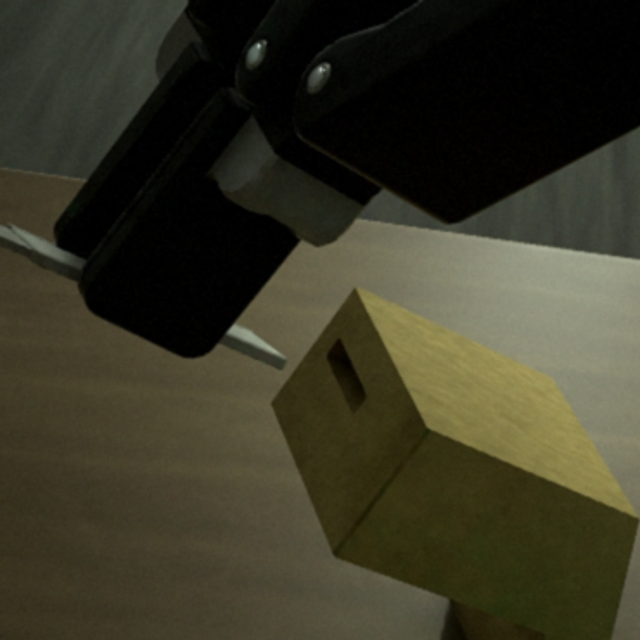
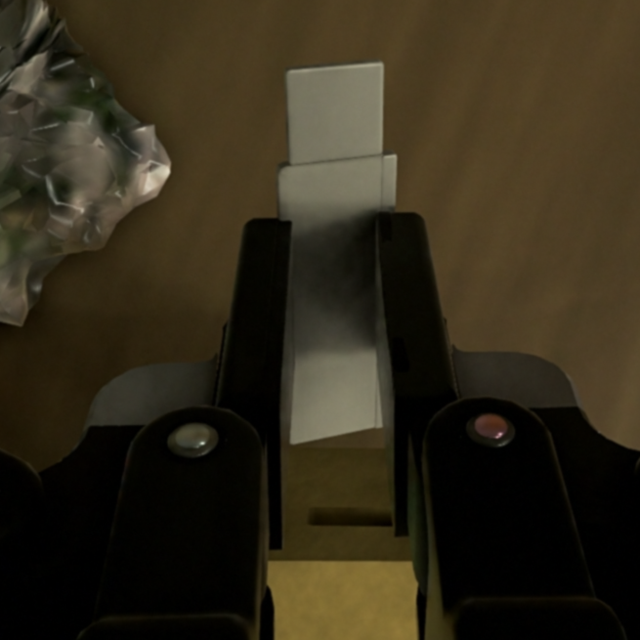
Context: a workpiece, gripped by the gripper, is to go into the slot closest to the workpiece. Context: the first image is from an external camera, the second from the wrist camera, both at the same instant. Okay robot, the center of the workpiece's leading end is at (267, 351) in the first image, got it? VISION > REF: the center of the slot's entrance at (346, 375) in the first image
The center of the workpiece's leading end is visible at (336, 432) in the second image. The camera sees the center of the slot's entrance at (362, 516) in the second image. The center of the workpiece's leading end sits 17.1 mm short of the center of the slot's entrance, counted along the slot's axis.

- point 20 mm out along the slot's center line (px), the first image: (245, 331)
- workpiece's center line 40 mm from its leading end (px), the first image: (42, 253)
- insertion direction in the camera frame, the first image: [0.73, 0.35, 0.58]
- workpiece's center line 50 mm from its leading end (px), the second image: (335, 110)
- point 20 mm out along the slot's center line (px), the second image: (366, 415)
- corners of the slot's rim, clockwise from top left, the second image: (307, 507), (416, 507), (418, 526), (306, 526)
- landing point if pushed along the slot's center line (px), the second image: (334, 518)
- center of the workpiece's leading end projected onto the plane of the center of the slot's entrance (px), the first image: (354, 388)
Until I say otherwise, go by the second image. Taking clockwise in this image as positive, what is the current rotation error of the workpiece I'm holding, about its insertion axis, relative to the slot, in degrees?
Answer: -17°
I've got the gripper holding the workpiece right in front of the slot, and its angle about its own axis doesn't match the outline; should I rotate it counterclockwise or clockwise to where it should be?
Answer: Rotate it 17° clockwise.
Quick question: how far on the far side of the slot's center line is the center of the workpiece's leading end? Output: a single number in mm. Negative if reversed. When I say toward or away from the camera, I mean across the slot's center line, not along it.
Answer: -0.5
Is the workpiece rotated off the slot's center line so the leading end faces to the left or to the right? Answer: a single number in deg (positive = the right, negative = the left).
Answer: 1
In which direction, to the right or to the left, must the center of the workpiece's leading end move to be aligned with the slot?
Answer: right
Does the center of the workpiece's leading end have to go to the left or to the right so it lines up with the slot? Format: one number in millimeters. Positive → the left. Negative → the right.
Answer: -4.3
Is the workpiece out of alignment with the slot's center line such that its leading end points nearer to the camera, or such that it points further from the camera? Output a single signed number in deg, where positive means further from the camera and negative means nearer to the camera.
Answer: 1
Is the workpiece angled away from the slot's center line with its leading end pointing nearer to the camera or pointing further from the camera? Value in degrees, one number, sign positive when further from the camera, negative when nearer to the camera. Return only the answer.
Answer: 1
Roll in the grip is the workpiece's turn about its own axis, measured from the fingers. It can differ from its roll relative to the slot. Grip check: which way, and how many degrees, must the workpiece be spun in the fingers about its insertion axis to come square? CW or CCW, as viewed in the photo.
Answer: CW 16°
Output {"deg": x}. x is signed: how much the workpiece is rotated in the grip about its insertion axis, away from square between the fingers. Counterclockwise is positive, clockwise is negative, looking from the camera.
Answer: {"deg": 16}
